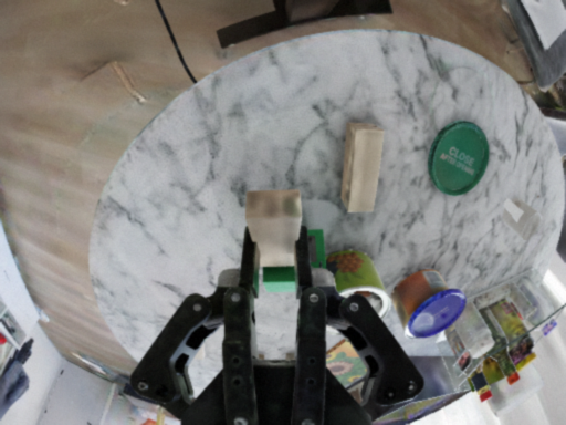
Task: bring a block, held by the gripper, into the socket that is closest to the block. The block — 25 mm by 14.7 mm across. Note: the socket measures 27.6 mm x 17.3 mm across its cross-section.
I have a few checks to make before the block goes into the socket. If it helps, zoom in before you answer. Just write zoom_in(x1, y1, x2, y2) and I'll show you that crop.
zoom_in(220, 170, 340, 290)
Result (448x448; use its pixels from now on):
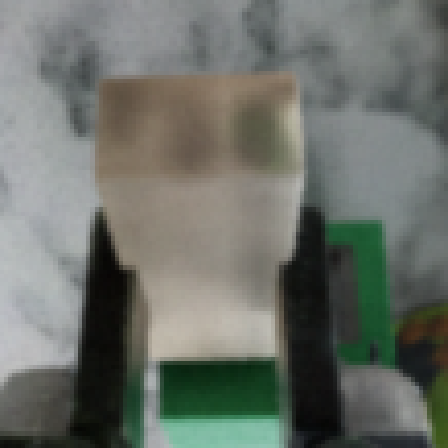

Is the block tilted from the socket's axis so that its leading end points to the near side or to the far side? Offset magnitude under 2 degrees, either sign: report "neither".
Near side

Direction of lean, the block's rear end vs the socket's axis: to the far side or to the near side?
Far side

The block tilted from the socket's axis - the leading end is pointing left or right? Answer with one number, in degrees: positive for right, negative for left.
0

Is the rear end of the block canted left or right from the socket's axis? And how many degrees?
0 degrees
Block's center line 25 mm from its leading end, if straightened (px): (208, 283)
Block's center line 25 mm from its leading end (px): (208, 277)
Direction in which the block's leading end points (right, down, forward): [0.00, 0.48, 0.88]
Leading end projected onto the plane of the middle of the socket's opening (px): (212, 325)
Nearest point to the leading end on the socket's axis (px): (274, 293)
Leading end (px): (212, 323)

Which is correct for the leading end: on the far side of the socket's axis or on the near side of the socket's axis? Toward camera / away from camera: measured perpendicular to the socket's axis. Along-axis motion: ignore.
Near side

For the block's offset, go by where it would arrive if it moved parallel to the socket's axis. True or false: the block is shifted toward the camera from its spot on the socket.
True
